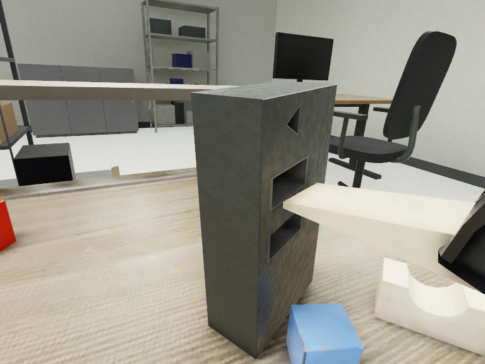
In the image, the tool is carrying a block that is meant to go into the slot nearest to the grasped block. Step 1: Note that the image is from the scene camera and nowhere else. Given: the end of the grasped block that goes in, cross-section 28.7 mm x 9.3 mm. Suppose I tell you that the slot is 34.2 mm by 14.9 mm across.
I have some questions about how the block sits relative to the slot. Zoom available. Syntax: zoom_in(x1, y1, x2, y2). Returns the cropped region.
zoom_in(215, 80, 485, 350)
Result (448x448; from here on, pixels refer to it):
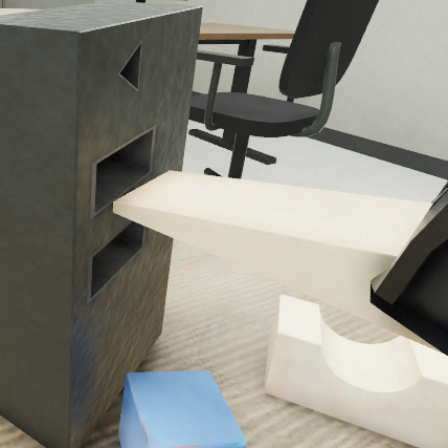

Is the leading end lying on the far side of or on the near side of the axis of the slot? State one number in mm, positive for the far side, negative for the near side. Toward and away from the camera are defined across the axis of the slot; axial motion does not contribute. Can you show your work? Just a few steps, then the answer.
Leading end at [141, 189], slot at [125, 168]
Gap along the axis ≈ 5.1 mm
Pushed straight in, it lands at [125, 185]
Its miss has a component of 4.7 px to the far side
Scale that way ≈ 1.36 px/mm
Offset = 4.7 / 1.36 = 3.5 mm
Final answer: +3.5

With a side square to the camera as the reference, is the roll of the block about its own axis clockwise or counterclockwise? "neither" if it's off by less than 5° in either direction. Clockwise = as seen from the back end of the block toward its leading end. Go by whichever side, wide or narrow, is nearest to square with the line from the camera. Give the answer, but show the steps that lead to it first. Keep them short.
Across its leading end, its midline runs from [141, 183] to [141, 195]
Square to the camera, that would run from [143, 183] to [139, 196]
So it's rolled about 27° counterclockwise
Final answer: Counterclockwise

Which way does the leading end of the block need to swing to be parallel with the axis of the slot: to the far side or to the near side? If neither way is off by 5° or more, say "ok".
Near side

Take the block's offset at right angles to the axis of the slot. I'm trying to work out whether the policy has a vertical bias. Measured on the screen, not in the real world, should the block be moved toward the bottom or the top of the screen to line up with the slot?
Top

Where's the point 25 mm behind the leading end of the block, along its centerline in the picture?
[222, 210]

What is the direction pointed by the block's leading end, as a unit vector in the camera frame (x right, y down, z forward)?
[-0.69, -0.18, 0.70]

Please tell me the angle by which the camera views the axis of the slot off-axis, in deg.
66

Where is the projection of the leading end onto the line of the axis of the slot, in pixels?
[141, 172]

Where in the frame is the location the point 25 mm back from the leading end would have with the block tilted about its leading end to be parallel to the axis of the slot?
[227, 214]
